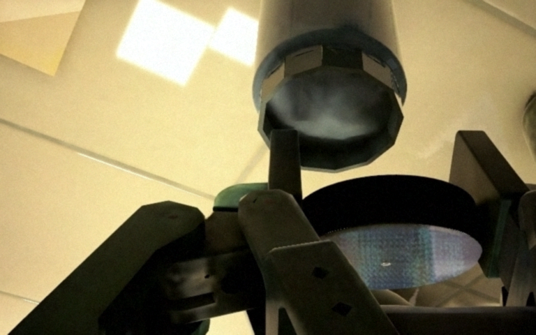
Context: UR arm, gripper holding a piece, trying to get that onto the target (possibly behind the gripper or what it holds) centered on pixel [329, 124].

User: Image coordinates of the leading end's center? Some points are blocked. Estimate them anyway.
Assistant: (382, 215)
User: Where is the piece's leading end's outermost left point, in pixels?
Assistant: (293, 219)
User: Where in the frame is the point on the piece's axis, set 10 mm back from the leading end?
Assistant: (385, 253)
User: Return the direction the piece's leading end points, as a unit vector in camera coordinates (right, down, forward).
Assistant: [0.02, -0.88, 0.47]
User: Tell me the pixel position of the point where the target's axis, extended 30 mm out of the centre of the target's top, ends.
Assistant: (332, 212)
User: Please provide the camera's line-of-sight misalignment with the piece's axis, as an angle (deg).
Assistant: 66°
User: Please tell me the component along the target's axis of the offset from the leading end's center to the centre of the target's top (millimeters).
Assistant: 23.7 mm
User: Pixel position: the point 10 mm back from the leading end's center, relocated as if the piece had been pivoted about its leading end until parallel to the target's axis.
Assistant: (385, 248)
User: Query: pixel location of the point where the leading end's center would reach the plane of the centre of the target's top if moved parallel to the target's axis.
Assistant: (375, 147)
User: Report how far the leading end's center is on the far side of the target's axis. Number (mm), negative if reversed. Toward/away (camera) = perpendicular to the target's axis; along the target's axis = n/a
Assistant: 10.0
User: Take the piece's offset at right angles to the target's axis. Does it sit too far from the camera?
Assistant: Yes.
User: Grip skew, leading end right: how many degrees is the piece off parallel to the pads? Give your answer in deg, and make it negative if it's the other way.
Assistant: 0
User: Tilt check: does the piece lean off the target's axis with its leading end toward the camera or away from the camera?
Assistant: toward
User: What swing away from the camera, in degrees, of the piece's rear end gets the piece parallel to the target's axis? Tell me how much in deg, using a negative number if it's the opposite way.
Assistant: -15
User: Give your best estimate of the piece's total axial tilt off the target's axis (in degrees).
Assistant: 15°
